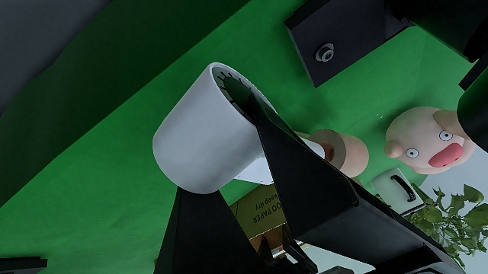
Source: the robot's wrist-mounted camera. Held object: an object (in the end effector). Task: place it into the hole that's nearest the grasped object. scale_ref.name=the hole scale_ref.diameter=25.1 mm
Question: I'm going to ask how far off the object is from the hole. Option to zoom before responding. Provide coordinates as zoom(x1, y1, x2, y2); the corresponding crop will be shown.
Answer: zoom(280, 110, 380, 210)
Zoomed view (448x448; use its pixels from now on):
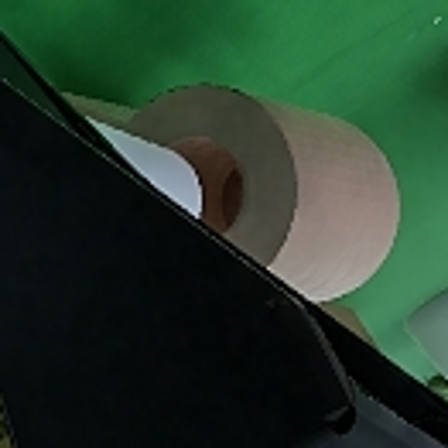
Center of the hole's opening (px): [192, 190]
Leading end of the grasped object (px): [149, 202]
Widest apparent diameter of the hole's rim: 109 px
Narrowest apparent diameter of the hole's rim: 98 px
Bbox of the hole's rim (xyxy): [145, 136, 243, 245]
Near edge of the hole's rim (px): [243, 197]
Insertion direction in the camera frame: [0.75, 0.12, 0.65]
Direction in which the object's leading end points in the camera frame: [0.63, 0.18, 0.75]
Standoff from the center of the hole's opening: 16 mm
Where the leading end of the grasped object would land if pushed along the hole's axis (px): [187, 206]
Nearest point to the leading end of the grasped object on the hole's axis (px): [154, 185]
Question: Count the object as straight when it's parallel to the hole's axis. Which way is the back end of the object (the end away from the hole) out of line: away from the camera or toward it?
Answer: Toward it
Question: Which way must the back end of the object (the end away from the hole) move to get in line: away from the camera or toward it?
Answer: Away from the camera
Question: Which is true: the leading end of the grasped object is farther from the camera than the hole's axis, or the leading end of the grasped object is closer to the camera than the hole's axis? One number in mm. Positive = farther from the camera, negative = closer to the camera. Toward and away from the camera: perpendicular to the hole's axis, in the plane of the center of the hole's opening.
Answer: 1
